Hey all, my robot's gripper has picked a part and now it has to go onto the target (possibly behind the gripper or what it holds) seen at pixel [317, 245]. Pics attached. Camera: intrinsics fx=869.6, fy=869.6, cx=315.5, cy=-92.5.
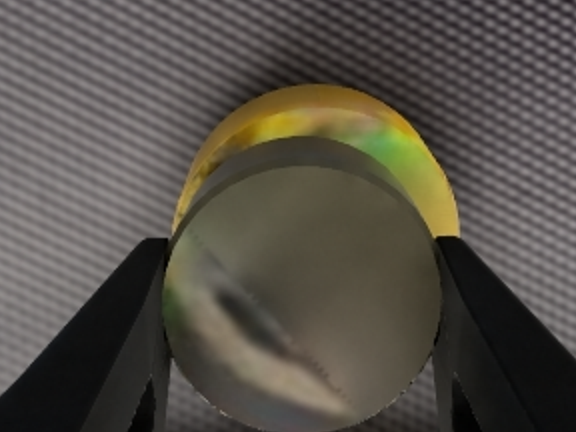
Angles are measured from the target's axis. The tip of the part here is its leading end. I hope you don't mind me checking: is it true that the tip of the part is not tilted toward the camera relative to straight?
Yes

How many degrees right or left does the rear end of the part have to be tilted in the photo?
2° right.

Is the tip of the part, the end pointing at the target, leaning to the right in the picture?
Yes

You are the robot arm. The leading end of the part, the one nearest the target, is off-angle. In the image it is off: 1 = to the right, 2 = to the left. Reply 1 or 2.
1

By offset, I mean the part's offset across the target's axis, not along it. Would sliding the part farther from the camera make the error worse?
No

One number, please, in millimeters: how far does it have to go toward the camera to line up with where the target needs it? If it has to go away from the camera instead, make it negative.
-3.6 mm

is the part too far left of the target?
yes
